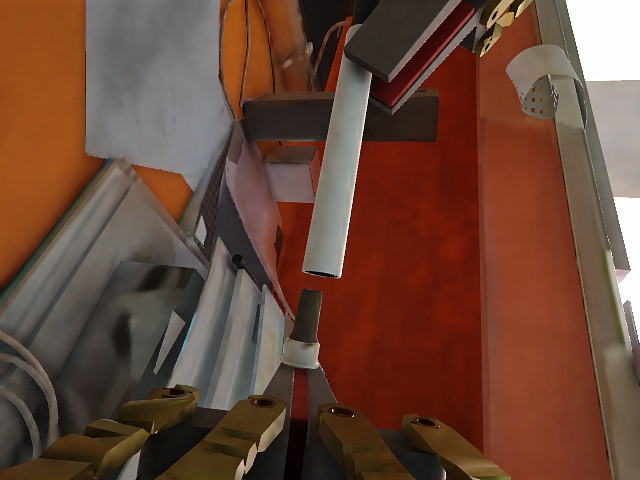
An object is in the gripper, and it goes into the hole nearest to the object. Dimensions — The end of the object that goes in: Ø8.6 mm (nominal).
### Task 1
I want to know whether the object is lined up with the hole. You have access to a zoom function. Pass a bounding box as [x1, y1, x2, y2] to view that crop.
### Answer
[240, 240, 400, 400]
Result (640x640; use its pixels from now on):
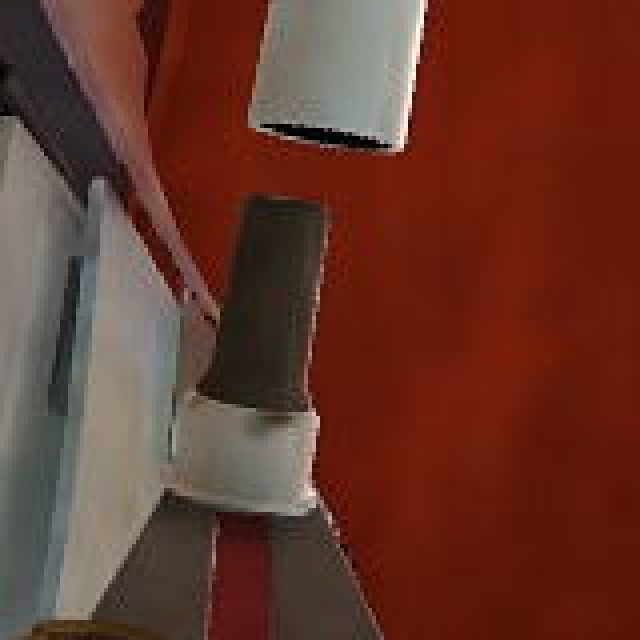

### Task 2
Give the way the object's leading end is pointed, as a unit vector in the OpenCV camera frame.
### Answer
[0.17, -0.98, 0.07]

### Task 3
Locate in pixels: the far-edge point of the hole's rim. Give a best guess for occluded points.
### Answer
[323, 145]

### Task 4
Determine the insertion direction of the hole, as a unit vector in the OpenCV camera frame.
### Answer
[0.16, -0.96, 0.21]

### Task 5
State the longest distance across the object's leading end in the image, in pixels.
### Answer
88 px

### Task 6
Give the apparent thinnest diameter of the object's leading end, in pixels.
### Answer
5 px

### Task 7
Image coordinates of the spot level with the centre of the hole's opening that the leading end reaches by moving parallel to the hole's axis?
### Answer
[299, 132]

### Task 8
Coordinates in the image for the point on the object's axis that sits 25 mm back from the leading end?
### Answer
[241, 465]

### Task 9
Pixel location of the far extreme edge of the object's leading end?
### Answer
[289, 197]

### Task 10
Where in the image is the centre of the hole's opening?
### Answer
[325, 137]

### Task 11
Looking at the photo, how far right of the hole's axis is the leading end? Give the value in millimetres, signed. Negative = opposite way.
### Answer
-2

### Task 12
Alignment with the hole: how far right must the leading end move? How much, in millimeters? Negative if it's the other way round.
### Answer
2

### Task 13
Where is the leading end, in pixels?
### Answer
[288, 199]

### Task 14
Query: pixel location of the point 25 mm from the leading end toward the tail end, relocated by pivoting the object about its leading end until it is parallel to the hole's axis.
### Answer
[243, 472]

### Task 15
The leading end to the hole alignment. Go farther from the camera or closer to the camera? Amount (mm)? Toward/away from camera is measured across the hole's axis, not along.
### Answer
Unclear from this view: probably between 10 mm closer and 2 mm farther. I'd look again from closer, or from another side.

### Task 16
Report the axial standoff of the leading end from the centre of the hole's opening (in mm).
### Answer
6 mm

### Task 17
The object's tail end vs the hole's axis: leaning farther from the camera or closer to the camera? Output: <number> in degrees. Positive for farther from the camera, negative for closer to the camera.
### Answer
8.1

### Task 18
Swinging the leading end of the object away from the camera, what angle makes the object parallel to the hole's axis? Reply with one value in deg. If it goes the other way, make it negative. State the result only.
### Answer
8.1
